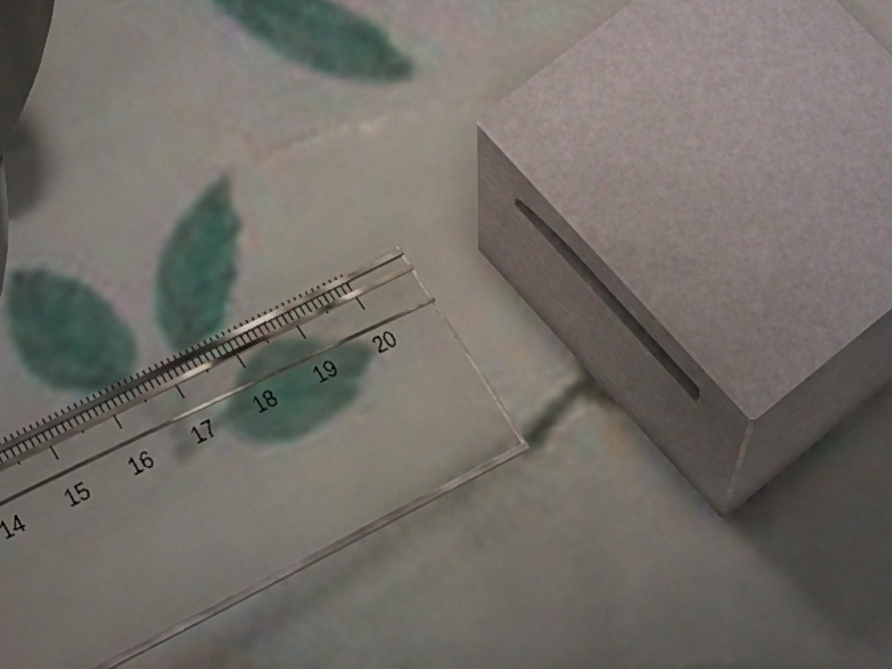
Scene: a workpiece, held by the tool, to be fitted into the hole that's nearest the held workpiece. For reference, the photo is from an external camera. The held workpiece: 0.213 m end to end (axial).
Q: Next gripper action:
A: Swing the workpiece's back end 10° down in the image and 5° away from the camera, pivoting on its leading end. Shift the workpiece 6.9 mm down in the image and 2.8 mm towards the camera. Then push it straight in.
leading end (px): (465, 345)
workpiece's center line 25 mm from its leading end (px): (317, 420)
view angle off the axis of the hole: 74°
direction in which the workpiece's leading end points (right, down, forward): [0.85, -0.43, 0.32]

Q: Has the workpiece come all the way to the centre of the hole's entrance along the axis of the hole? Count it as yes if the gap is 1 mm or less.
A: no
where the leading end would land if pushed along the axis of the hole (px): (572, 261)
